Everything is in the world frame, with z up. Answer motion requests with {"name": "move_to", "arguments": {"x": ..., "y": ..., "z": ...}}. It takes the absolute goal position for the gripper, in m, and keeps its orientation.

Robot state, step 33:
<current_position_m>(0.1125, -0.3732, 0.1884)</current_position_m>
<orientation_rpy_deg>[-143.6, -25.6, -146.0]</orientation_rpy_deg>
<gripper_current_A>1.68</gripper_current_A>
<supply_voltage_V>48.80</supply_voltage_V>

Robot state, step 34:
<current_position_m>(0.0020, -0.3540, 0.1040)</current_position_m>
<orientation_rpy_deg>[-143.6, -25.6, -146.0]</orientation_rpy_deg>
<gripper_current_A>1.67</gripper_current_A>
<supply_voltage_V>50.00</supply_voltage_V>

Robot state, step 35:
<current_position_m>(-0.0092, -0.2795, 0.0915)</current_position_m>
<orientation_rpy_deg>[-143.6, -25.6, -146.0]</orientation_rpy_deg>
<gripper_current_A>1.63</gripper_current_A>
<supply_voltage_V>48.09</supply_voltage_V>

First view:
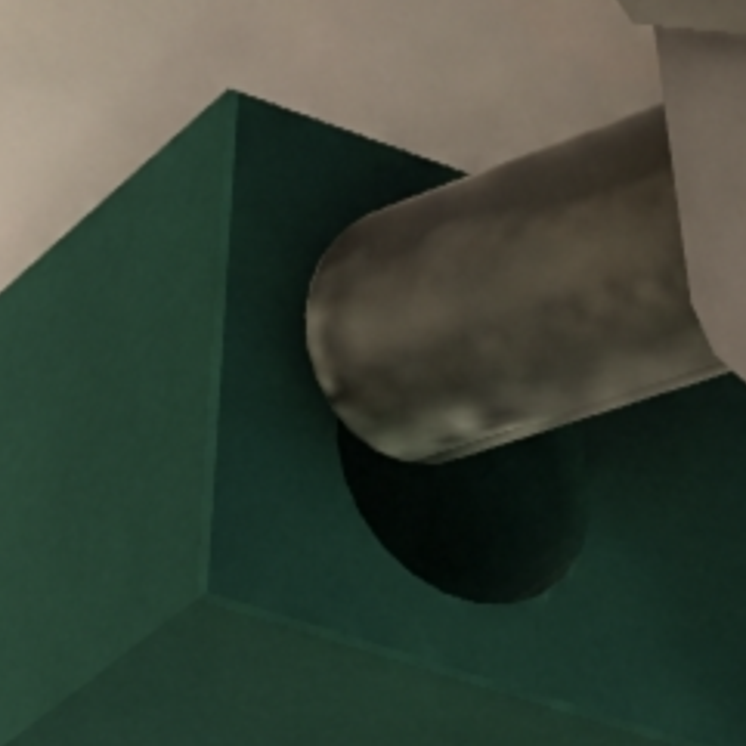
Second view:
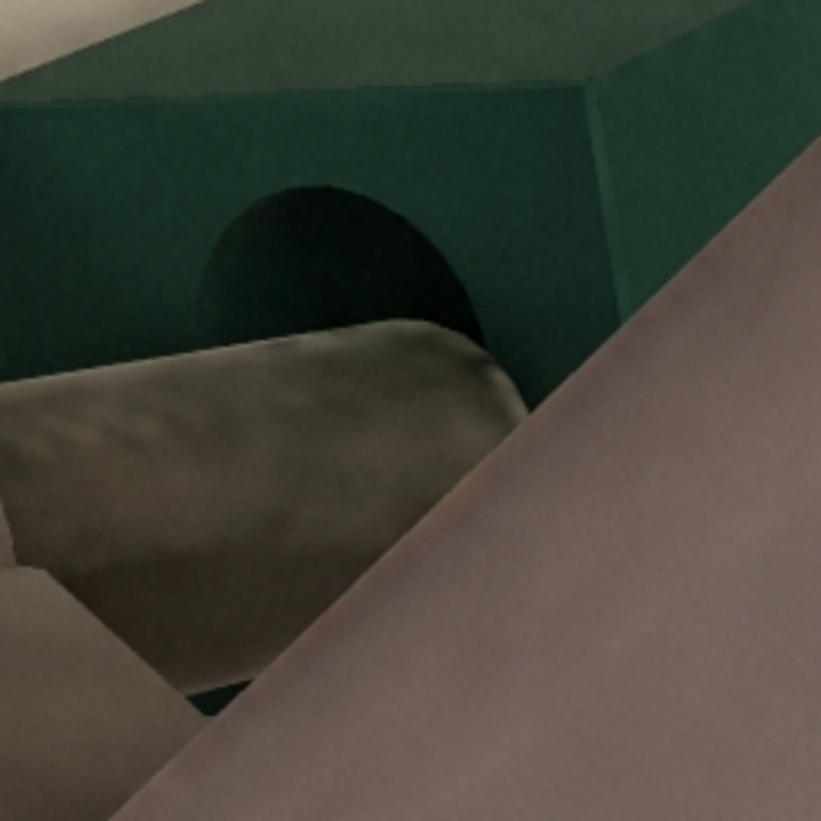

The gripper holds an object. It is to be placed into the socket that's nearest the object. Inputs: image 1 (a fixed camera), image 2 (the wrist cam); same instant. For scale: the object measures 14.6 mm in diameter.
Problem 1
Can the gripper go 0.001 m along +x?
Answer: {"name": "move_to", "arguments": {"x": -0.0082, "y": -0.2795, "z": 0.0915}}
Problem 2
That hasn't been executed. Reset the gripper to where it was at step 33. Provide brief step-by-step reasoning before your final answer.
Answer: Now at (-0.0092, -0.2795, 0.0915)
Move by (0.1217, -0.0937, 0.0969)
x: -0.0092 + 0.1217 = 0.1125
y: -0.2795 - 0.0937 = -0.3732
z: 0.0915 + 0.0969 = 0.1884
Answer: {"name": "move_to", "arguments": {"x": 0.1125, "y": -0.3732, "z": 0.1884}}
